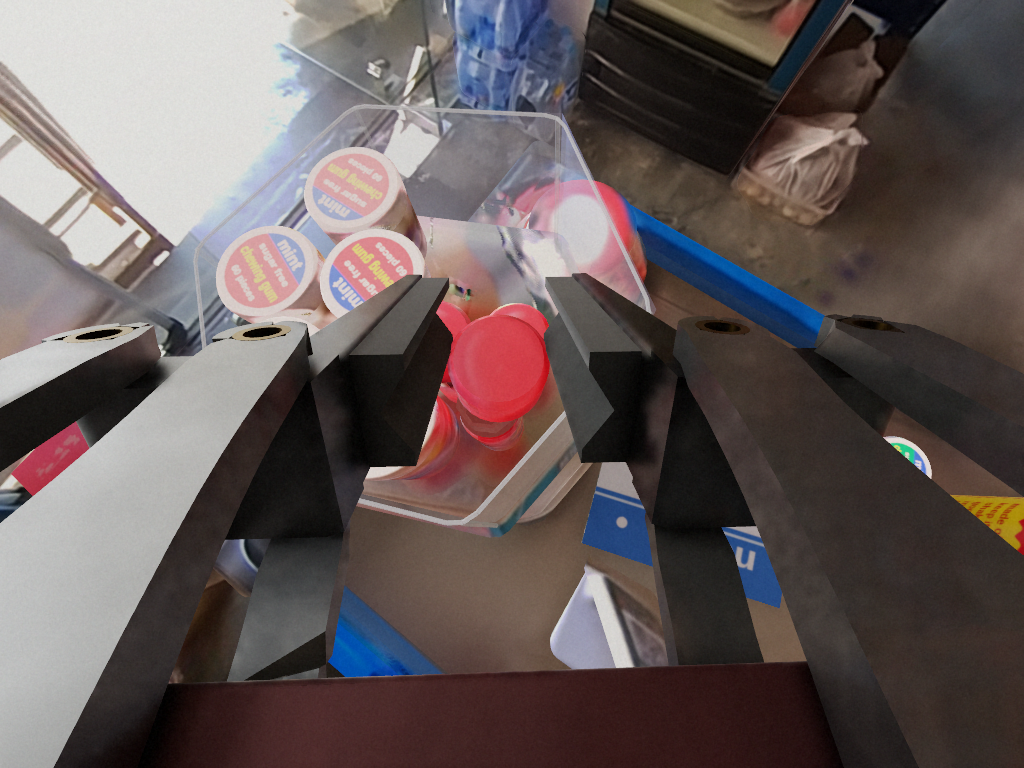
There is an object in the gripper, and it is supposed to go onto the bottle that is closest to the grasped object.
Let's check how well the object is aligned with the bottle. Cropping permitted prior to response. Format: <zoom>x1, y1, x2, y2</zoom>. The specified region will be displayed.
<zoom>400, 310, 590, 500</zoom>
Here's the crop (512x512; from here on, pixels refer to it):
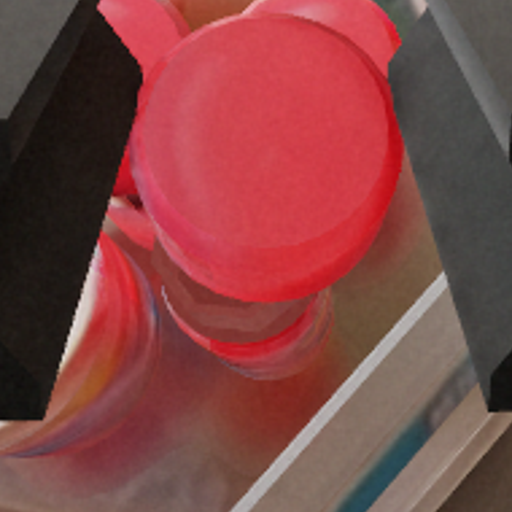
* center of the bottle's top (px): (228, 241)
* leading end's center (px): (266, 183)
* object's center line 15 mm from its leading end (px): (266, 142)
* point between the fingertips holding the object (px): (263, 3)
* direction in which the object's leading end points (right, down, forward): [-0.03, 0.27, 0.96]
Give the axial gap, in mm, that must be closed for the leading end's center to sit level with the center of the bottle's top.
Unclear from nearly end-on: roughly 23 to 40 mm. A side view would help.
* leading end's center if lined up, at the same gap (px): (200, 189)
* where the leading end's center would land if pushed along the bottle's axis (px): (282, 236)
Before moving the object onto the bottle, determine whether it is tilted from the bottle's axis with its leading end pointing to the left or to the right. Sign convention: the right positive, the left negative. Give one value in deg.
-4
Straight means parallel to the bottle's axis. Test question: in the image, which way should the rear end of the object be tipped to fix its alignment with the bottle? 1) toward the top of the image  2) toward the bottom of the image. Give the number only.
2
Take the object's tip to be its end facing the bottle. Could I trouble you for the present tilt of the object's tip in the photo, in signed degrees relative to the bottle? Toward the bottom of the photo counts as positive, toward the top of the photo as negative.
+3°
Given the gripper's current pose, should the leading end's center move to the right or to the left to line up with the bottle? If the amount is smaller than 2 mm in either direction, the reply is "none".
left
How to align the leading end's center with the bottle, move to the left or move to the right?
left
